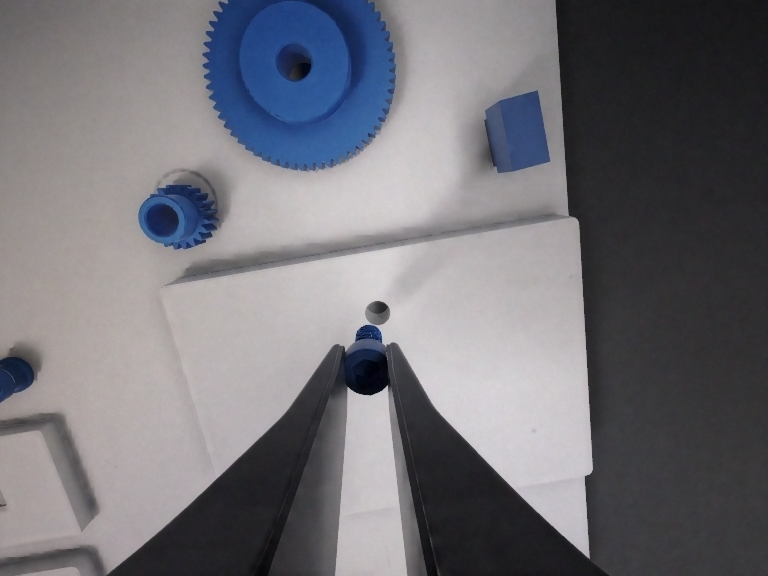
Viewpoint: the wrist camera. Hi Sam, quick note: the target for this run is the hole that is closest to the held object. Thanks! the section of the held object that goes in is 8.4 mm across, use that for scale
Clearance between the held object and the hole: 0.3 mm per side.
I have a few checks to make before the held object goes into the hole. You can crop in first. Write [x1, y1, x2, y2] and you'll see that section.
[330, 280, 440, 390]
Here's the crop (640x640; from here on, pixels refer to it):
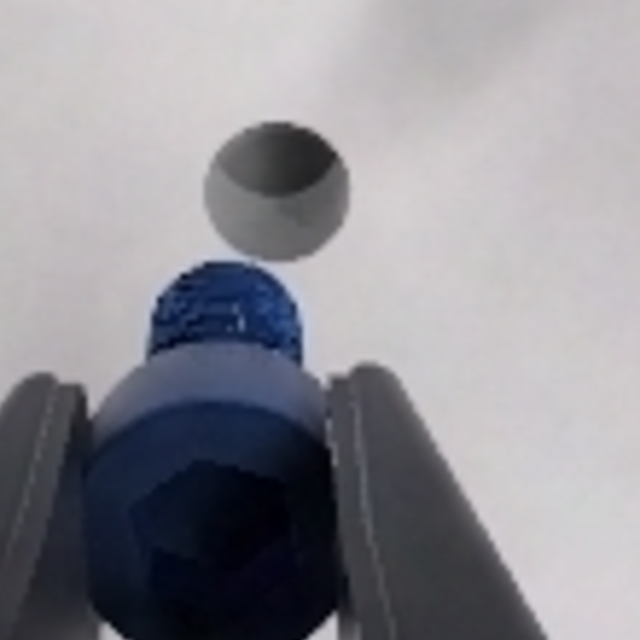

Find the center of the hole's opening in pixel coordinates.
(277, 193)

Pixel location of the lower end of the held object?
(225, 328)

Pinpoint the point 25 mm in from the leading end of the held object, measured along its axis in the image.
(213, 511)

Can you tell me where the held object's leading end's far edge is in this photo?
(225, 401)

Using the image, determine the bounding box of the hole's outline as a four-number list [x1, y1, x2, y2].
[205, 123, 349, 261]

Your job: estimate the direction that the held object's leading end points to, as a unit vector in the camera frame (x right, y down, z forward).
[-0.01, -0.22, 0.98]

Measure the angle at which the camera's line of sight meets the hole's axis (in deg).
17 degrees

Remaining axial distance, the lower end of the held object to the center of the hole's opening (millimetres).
19 mm

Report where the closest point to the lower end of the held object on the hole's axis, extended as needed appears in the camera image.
(280, 296)

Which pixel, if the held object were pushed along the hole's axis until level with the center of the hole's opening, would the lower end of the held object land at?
(229, 221)

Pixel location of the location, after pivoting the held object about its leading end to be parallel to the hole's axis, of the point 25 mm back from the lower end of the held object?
(219, 521)

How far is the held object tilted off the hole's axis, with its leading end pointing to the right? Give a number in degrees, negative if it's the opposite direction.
1

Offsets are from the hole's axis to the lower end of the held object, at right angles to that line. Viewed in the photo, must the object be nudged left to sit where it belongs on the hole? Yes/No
No

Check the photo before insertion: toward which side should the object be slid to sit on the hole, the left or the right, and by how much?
The right, 3 mm

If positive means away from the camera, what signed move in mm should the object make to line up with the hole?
-2 mm

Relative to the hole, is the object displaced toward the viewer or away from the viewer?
Away from the viewer
